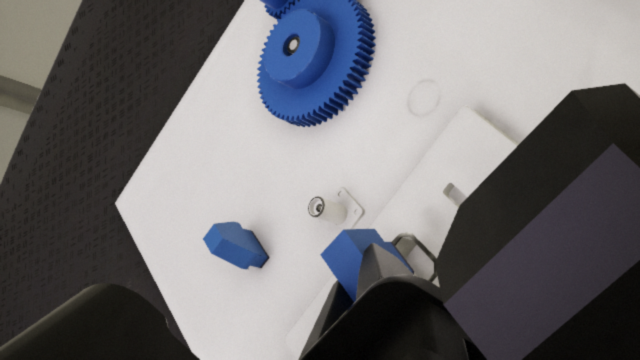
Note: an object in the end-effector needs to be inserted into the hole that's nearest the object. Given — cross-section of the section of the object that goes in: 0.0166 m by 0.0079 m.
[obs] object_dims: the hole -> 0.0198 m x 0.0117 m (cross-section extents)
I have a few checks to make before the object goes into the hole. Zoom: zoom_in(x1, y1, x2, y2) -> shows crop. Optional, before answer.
zoom_in(340, 170, 530, 360)
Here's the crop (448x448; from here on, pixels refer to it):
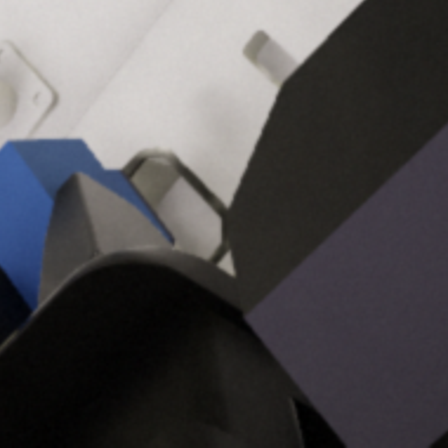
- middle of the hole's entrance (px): (168, 215)
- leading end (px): (130, 221)
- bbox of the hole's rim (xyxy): [109, 156, 222, 286]
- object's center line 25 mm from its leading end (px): (29, 232)
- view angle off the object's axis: 31.2°
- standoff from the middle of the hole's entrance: 1.6 cm
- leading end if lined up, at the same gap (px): (106, 197)
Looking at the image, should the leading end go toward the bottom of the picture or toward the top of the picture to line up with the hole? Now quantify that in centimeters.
up, 0.2 cm
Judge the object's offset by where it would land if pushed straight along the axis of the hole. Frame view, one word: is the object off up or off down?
down
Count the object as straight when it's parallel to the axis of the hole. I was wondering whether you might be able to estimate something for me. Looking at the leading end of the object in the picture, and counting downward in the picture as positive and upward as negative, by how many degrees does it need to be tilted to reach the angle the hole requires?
+11.0°
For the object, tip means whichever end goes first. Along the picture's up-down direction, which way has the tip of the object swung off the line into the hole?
Upward
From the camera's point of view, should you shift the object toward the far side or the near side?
The far side
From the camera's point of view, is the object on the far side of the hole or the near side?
The near side
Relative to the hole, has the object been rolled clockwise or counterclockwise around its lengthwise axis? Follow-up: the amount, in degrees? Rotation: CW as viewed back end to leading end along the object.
clockwise, 9.6°
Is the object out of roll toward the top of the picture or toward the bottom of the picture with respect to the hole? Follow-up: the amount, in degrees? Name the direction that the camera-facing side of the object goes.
down, 9.6°
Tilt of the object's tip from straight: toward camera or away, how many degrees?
Away, 6.8°
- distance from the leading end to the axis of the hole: 0.6 cm
